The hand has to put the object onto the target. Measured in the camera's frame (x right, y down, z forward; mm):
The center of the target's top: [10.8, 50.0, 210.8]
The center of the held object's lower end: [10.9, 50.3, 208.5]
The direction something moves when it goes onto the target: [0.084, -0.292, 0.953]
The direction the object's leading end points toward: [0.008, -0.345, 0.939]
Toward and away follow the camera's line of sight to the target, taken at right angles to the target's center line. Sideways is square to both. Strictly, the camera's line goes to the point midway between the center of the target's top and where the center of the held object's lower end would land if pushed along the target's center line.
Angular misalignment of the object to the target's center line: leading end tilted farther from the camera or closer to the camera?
Closer
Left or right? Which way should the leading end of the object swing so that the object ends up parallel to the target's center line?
Right
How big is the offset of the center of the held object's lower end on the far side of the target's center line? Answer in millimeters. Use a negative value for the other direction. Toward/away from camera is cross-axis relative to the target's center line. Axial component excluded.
0
